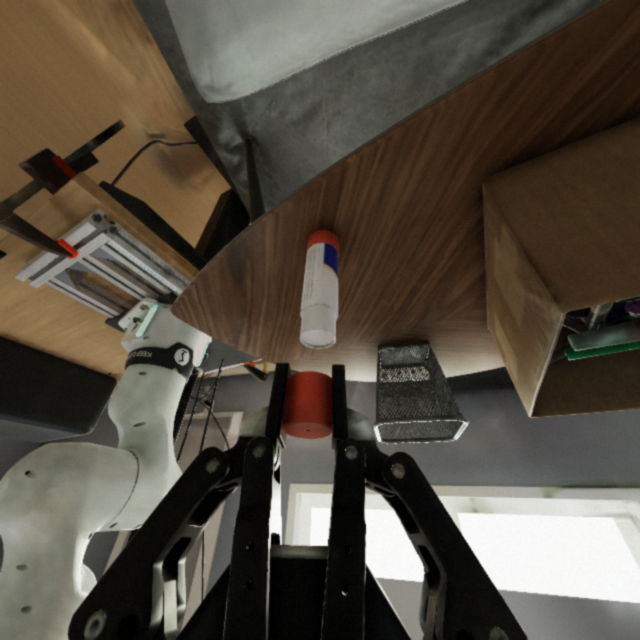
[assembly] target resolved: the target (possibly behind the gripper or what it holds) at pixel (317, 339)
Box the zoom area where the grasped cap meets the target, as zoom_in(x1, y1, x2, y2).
zoom_in(240, 330, 390, 480)
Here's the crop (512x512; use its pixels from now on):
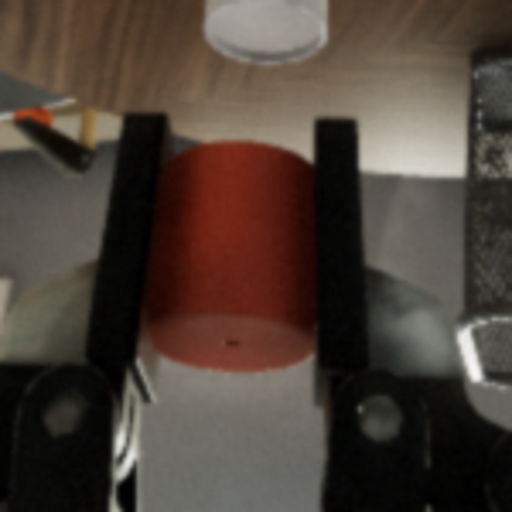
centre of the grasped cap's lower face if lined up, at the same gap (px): [257, 187]
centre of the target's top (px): [265, 33]

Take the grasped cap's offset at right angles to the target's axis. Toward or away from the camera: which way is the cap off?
Toward the camera
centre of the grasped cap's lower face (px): [243, 182]
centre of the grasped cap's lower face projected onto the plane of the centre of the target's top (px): [252, 27]
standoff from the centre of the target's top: 2.99 cm
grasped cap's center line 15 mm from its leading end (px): [236, 270]

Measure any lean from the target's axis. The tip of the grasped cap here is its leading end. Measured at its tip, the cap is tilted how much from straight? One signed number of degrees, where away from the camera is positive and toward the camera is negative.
+7°

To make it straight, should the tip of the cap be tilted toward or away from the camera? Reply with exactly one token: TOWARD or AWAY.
TOWARD

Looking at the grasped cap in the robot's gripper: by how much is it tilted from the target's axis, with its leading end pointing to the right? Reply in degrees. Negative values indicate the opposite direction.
0
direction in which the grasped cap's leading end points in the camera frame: [0.04, -0.73, 0.68]
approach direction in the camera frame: [0.04, -0.81, 0.58]
